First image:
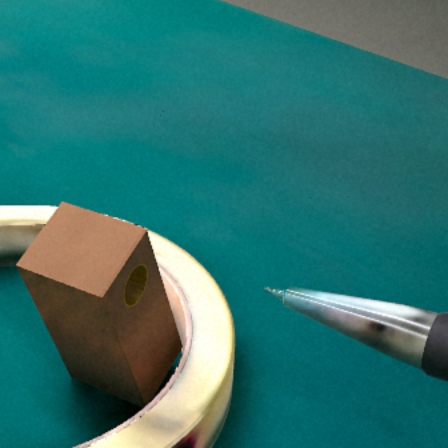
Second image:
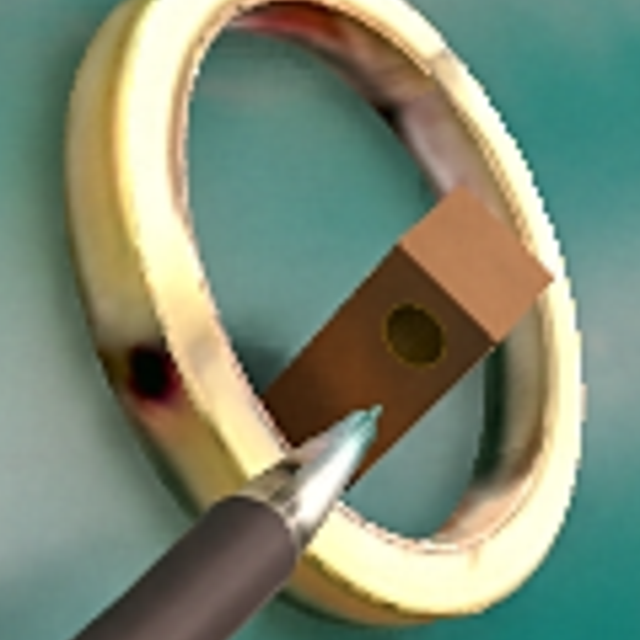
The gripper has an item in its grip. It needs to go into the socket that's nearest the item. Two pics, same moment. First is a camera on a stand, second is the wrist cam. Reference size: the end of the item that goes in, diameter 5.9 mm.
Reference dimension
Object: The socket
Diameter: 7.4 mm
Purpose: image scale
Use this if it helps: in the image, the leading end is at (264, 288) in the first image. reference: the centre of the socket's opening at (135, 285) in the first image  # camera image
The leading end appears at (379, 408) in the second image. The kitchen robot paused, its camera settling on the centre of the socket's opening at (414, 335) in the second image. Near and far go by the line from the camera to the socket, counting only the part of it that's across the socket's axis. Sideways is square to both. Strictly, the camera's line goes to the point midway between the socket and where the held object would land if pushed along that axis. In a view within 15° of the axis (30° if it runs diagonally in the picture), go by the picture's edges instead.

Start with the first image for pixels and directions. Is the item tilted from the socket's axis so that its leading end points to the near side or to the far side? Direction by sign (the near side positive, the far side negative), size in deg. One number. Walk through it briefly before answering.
If it were straight, the item would be seen about 72° from end-on
It's seen about 71° from end-on
Its rear end leans 72 - 71 = 1° to the near side, so its leading end points to the far side
Final answer: -1
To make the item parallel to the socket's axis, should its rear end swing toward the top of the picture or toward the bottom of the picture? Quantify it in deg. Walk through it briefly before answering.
Leading end at (264, 288)
20 mm back along its center line: (389, 328)
If it were straight, that would be at (389, 330)
The difference has a component of 1.6 px toward the top of the picture
At about 6.77 px/mm, that's 1.6 / 6.77 = 0.2 mm
Its rear end leans asin(0.2 / 20) = 1° that way, so its leading end points toward the bottom of the picture
Final answer: 1° down
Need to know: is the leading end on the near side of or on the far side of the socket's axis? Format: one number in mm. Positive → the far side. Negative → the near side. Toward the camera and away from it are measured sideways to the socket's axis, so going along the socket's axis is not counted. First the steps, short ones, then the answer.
The first image: leading end at (264, 288), socket at (135, 285)
The second image: leading end at (379, 408), socket at (414, 335)
Let g be the gap along the axis, d the offset away from the first image's camera, and s the offset downward in the first image
s ≈ -6.5 mm
In the first image it looks 19.3 mm out along the axis: 0.9 g + 0.43 d + 0.01 s = 19.3
In the second image it looks 2.6 mm across the axis (down is positive): 0.51 d - 0.86 s = 2.6
Solving: g = 24.3 mm, d = -5.9 mm
Final answer: -5.9
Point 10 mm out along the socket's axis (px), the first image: (185, 303)
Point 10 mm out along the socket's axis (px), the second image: (376, 374)
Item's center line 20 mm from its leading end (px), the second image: (286, 505)
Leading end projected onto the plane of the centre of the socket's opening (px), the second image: (473, 310)
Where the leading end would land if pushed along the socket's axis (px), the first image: (133, 245)
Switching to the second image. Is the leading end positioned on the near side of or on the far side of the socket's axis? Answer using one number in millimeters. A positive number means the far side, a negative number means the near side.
-8.3
